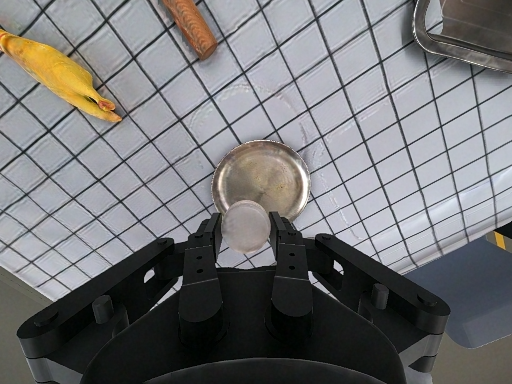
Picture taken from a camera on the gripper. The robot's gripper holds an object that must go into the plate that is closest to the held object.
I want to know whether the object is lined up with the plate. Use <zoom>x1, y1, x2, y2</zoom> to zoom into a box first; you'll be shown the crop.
<zoom>150, 70, 360, 280</zoom>
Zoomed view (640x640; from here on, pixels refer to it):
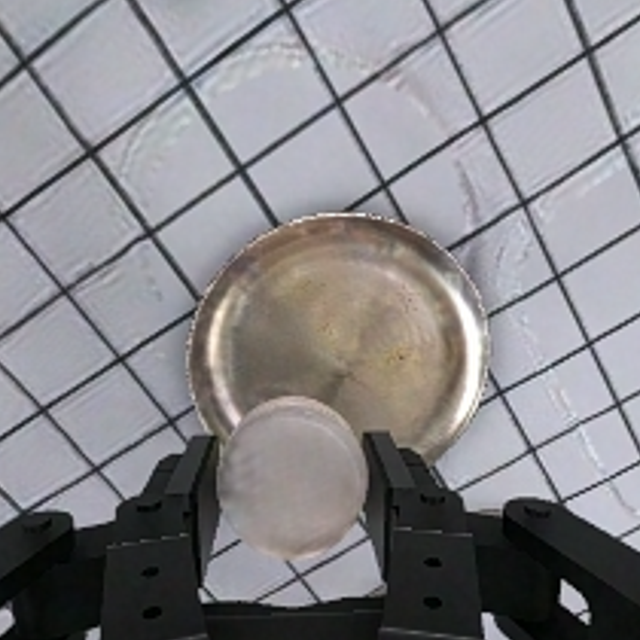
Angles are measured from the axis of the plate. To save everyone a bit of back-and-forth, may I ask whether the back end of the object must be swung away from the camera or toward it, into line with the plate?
Away
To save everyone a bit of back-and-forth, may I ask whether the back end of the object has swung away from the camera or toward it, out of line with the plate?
Toward
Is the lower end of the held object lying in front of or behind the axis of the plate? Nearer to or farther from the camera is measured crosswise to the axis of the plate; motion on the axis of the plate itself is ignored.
in front
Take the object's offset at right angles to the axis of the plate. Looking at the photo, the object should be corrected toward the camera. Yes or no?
No
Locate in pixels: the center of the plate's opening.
(342, 368)
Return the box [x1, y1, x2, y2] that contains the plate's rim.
[194, 219, 487, 492]
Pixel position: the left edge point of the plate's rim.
(196, 385)
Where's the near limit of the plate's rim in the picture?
(327, 218)
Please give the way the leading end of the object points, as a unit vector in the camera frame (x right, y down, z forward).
[-0.05, -0.10, 0.99]
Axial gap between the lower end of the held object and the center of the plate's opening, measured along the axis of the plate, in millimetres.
Hard to tell from this far: probably 88 to 115 mm. A closer look would help.
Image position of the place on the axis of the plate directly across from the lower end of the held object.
(371, 503)
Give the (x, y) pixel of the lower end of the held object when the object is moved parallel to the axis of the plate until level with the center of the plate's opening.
(292, 342)
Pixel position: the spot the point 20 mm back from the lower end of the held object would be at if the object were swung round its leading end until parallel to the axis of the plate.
(292, 508)
